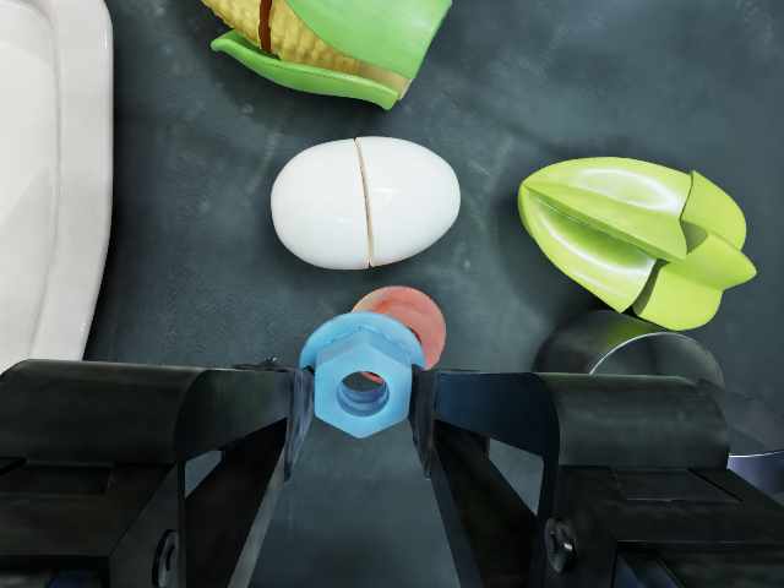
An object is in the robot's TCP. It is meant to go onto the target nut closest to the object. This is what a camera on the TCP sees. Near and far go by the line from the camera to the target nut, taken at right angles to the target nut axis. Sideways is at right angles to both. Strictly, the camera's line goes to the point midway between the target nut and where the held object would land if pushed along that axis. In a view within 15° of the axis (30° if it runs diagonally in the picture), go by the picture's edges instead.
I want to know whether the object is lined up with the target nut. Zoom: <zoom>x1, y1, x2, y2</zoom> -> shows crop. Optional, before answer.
<zoom>210, 260, 460, 510</zoom>
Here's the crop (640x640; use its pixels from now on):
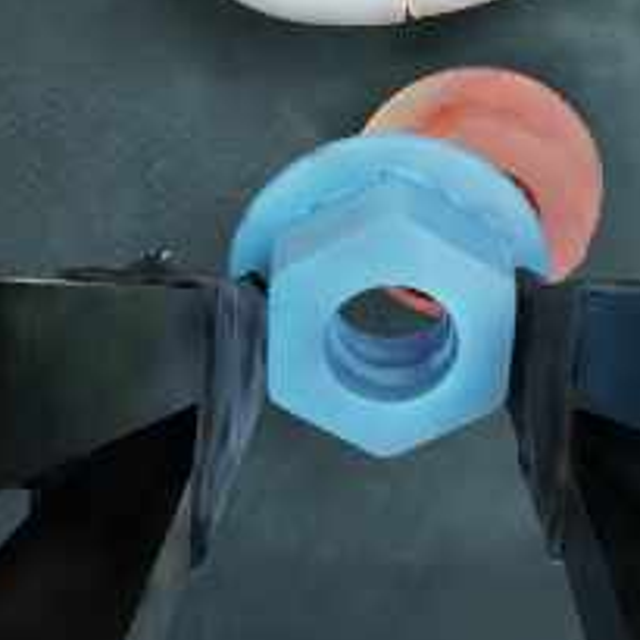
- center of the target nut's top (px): [489, 223]
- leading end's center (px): [390, 277]
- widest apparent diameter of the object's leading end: 321 px
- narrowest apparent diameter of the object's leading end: 283 px
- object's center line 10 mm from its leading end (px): [391, 327]
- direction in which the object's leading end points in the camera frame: [-0.06, -0.35, 0.94]
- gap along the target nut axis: 16.6 mm
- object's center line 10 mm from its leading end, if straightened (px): [399, 312]
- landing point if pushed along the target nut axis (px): [379, 230]

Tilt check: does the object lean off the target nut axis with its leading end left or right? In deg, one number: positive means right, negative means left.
7.5

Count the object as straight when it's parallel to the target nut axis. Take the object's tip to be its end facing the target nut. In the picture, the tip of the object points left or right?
right

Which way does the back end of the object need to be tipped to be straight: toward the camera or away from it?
The back end needs to be tipped toward the camera.

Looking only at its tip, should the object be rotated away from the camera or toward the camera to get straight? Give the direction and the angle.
Away from the camera, 7.2°
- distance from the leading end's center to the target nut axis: 13.5 mm
